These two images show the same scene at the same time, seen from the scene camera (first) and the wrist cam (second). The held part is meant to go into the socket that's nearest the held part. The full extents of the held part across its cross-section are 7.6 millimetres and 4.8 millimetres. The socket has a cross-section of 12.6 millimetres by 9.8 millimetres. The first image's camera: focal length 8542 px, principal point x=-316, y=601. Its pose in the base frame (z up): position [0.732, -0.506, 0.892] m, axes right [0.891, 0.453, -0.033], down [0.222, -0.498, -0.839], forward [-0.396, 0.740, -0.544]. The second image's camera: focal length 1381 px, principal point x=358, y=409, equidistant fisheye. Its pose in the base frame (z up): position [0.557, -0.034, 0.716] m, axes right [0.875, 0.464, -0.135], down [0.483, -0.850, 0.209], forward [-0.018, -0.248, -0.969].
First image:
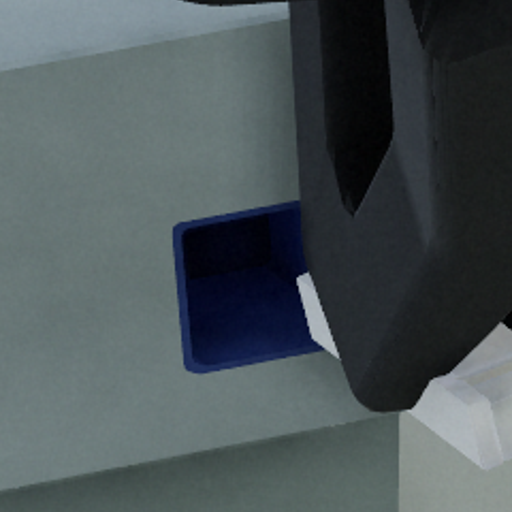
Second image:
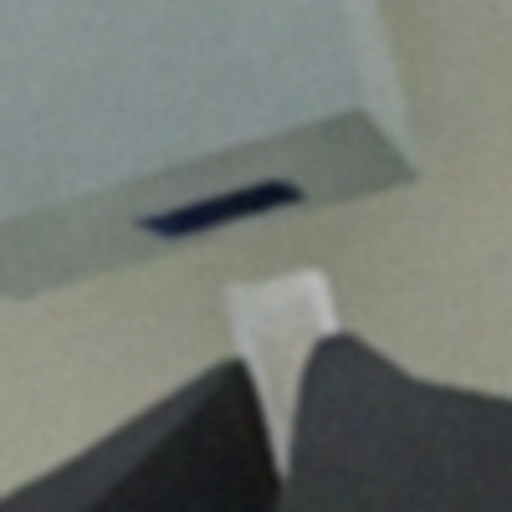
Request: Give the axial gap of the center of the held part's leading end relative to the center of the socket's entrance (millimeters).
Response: 7 mm
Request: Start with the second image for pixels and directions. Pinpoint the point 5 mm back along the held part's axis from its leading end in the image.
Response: x=286, y=332
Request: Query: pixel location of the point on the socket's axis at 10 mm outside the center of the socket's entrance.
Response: x=249, y=318
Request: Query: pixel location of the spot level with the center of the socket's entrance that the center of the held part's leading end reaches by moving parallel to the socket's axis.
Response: x=253, y=198
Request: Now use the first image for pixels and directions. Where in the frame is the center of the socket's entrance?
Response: x=275, y=282
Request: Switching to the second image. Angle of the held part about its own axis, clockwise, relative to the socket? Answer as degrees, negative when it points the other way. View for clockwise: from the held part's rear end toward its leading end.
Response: -10
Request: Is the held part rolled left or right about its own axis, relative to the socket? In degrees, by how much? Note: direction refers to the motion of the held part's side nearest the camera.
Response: Left, 10 deg
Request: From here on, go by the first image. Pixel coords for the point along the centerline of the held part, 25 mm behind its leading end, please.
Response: x=495, y=392
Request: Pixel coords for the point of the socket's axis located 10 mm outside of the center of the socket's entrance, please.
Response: x=327, y=321
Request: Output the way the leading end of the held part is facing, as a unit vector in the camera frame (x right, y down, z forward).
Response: [-0.28, -0.30, 0.91]
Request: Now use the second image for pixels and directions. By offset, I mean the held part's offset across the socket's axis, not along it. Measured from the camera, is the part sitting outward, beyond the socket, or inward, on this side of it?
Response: Inward
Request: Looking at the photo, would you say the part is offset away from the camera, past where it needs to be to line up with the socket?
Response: No
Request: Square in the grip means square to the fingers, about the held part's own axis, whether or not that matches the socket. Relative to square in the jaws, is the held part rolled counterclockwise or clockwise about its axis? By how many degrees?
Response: Counterclockwise, 16 deg
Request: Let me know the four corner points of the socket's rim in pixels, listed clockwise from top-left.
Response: x=138, y=221, x=276, y=179, x=304, y=199, x=175, y=238
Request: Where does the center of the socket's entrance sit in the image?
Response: x=223, y=210
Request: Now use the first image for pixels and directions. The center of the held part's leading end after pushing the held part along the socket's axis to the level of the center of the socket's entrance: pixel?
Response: x=317, y=262
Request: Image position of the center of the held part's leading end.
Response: x=355, y=289
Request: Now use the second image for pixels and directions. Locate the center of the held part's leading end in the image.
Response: x=272, y=276
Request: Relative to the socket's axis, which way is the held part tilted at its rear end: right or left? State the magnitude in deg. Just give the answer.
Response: 0 deg
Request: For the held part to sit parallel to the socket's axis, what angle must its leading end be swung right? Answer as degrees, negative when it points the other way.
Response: 0
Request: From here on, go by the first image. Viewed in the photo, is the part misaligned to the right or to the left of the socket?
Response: Right
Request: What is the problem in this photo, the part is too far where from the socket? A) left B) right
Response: B
